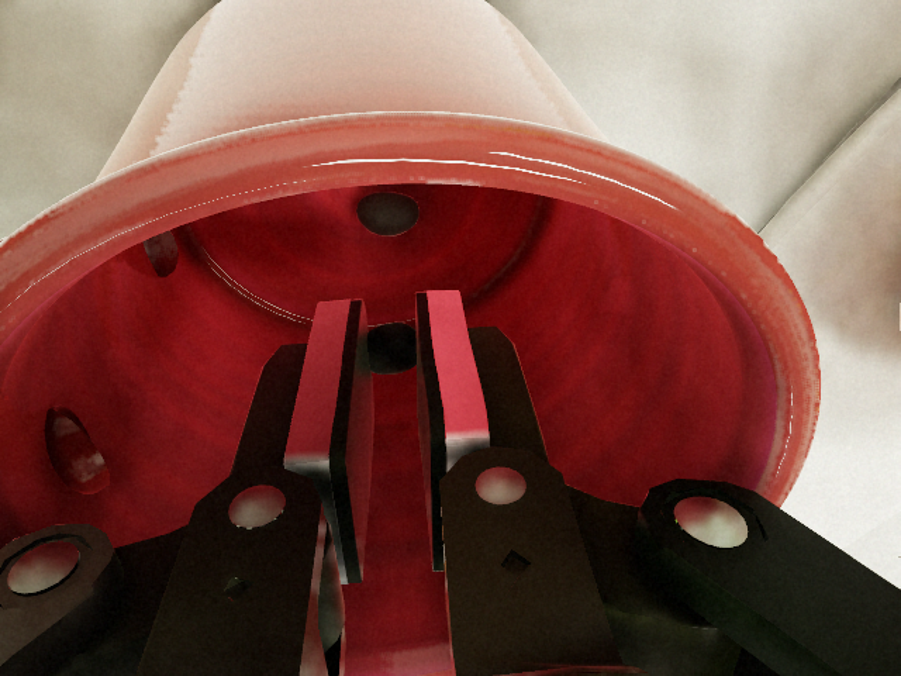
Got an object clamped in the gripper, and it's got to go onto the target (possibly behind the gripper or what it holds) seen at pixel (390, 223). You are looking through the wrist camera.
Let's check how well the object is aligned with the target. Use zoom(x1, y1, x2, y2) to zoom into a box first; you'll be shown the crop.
zoom(250, 190, 470, 410)
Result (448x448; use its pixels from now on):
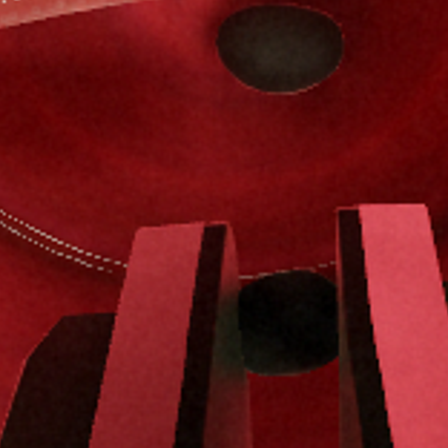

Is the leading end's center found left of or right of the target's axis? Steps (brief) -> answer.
Leading end at [287, 306], target at [285, 67]
Gap along the axis ≈ 32.3 mm
Pushed straight on, it lands at [261, 89]
Its miss has a component of 26.5 px left
Scale that way ≈ 10.42 px/mm
Offset = 26.5 / 10.42 = 2.5 mm
Answer: Left

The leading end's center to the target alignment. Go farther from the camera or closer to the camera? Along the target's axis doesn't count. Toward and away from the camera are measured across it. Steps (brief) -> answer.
Leading end at [287, 306], target at [285, 67]
Gap along the axis ≈ 32.3 mm
Pushed straight on, it lands at [261, 89]
Its miss has a component of 19.3 px farther from the camera
Scale that way ≈ 9.01 px/mm
Offset = 19.3 / 9.01 = 2.1 mm
Answer: Closer

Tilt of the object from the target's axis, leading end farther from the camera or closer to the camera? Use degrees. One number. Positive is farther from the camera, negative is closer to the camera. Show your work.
Leading end at [287, 306]
10 mm back along its center line: [296, 397]
If it were straight, that would be at [297, 394]
The difference has a component of 2.7 px farther from the camera
At about 9.7 px/mm, that's 2.7 / 9.7 = 0.3 mm
Its rear end leans asin(0.3 / 10) = 2° that way, so its leading end points closer to the camera
Answer: -2
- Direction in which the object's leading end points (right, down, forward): [-0.14, -0.67, 0.73]
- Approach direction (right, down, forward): [-0.14, -0.65, 0.75]
